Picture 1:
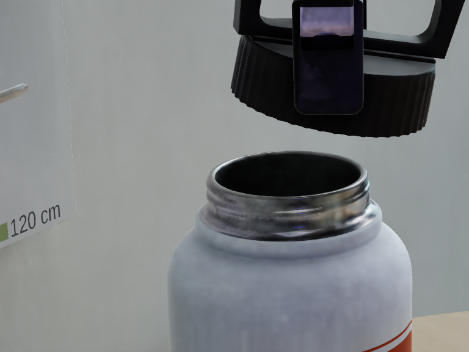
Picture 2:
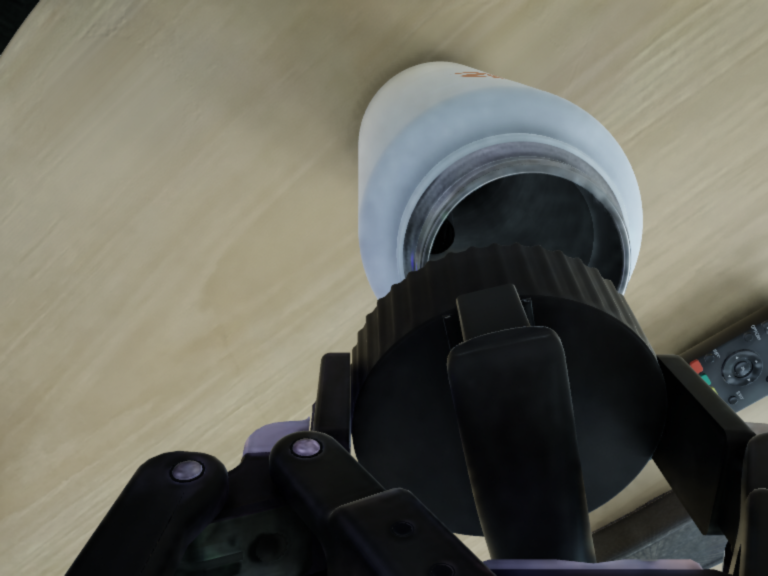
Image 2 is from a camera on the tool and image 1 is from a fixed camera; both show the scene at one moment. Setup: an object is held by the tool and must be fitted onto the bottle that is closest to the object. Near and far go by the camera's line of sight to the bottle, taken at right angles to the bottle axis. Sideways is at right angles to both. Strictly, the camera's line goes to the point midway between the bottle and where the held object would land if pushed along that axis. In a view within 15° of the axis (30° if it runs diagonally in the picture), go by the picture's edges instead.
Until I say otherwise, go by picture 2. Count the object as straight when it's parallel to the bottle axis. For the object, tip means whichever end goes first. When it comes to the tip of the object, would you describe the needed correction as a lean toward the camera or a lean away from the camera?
Away

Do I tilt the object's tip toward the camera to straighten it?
No.

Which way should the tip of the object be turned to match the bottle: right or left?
Left

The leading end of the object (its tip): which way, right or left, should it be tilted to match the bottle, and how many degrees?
Left, 6.0°

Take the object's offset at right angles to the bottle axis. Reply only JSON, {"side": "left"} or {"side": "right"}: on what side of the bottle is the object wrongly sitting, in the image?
{"side": "left"}

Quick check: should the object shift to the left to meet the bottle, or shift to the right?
It should shift to the right.

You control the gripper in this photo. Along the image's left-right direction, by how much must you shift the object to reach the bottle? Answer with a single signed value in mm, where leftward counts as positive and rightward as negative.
-19 mm

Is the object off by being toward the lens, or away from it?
Away from the lens, 7 mm.

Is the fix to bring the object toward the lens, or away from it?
Toward the lens, 7 mm.
